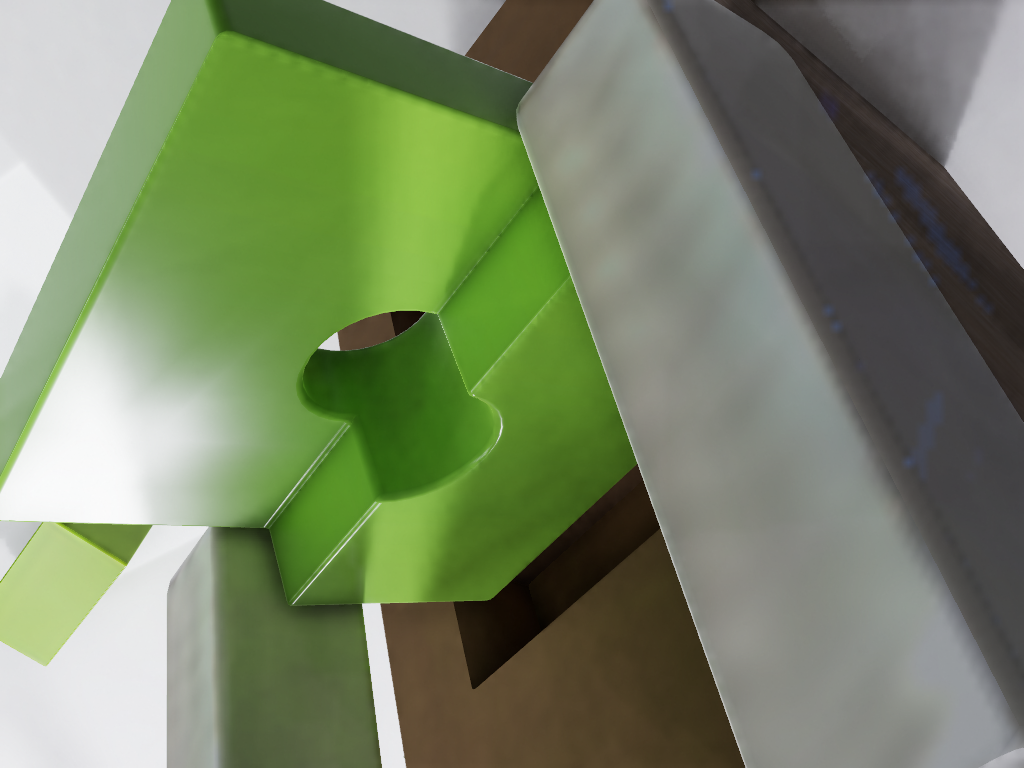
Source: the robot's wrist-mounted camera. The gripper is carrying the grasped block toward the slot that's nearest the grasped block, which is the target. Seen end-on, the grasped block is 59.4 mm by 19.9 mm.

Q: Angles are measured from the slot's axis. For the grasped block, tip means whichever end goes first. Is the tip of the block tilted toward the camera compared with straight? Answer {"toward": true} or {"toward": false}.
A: {"toward": false}

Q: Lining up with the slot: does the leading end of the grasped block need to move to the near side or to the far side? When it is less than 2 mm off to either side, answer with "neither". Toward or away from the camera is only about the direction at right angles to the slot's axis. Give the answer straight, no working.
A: far side

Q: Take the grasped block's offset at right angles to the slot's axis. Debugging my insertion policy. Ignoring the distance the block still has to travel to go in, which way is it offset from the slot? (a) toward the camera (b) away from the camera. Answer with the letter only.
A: a

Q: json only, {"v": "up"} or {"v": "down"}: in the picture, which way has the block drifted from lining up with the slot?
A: {"v": "up"}

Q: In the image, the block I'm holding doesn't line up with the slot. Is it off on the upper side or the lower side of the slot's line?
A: upper

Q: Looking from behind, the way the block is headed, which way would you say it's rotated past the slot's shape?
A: Clockwise.

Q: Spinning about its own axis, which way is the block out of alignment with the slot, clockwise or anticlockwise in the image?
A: It's out clockwise.

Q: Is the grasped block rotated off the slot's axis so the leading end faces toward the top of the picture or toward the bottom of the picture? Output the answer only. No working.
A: up

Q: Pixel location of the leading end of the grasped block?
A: (600, 400)

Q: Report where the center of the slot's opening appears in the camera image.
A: (600, 490)

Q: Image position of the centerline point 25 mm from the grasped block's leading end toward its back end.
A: (427, 375)

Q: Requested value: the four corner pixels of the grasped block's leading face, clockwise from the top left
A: (731, 158), (823, 294), (490, 602), (444, 474)

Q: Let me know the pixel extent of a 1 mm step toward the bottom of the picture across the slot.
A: 7.9

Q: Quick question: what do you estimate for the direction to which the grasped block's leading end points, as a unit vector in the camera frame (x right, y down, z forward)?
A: [0.76, 0.11, 0.64]

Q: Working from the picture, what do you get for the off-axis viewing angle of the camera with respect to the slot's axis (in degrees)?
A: 49

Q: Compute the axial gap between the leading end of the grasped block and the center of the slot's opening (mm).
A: 9.8

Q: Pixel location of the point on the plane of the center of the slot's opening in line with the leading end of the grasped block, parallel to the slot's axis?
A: (656, 425)
